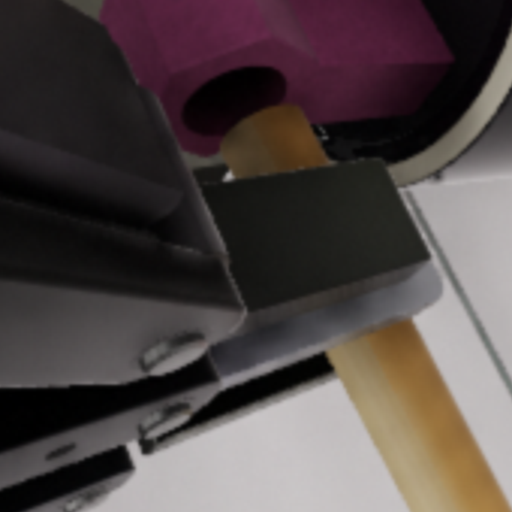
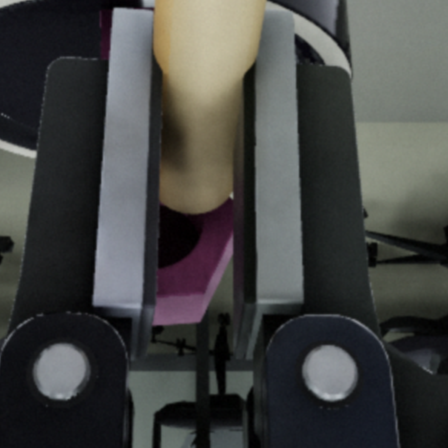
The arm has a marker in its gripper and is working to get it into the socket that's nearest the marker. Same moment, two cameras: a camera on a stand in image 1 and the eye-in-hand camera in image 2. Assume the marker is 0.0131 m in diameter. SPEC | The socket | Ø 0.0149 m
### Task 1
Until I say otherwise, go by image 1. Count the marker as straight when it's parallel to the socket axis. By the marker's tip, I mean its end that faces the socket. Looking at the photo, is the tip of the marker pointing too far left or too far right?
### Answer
It's pointing too far left.

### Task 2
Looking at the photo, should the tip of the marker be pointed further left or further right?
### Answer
It should be pointed further right.

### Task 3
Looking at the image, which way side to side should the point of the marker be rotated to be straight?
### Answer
Right

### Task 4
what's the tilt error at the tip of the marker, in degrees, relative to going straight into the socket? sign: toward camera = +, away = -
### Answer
+5°

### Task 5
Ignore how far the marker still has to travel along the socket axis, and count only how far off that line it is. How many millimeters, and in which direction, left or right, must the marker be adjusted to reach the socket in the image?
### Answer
1.6 mm, left

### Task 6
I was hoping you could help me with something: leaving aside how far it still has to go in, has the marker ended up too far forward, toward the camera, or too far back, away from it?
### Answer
back

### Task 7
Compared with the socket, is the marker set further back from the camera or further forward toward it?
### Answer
Further back

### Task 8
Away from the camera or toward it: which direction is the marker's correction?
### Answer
Toward the camera.
